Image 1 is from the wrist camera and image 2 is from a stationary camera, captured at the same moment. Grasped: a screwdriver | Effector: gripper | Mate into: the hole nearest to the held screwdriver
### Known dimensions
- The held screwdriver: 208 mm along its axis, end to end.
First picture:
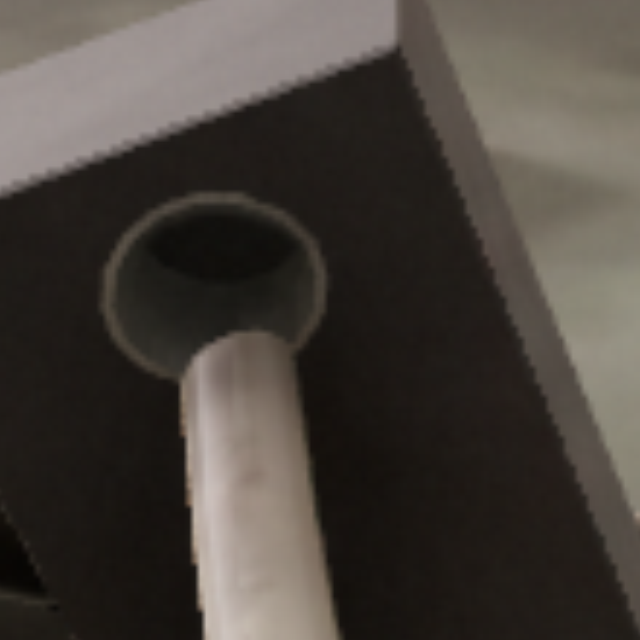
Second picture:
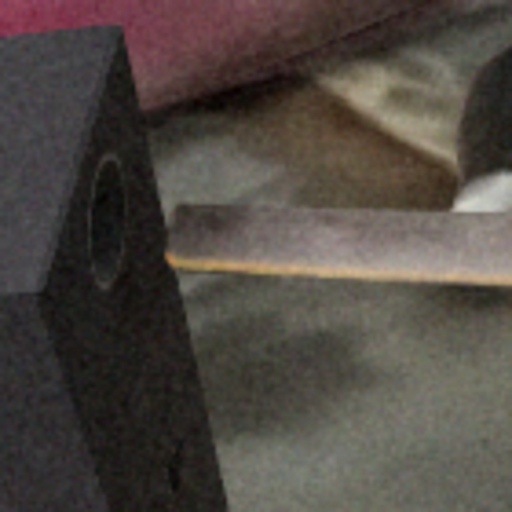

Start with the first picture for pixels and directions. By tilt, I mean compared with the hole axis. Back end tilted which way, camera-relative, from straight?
Away from the camera.
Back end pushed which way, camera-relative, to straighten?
Toward the camera.
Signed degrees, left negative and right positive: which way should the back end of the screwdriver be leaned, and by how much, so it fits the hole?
-8°
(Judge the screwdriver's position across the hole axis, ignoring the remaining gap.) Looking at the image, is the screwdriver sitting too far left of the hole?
No
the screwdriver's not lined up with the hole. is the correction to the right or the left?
to the left
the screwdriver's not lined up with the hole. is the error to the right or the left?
to the right
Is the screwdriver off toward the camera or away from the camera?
away from the camera
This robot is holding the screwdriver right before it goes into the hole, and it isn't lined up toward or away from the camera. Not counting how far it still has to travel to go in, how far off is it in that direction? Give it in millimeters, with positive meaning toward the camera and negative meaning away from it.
-1.6 mm
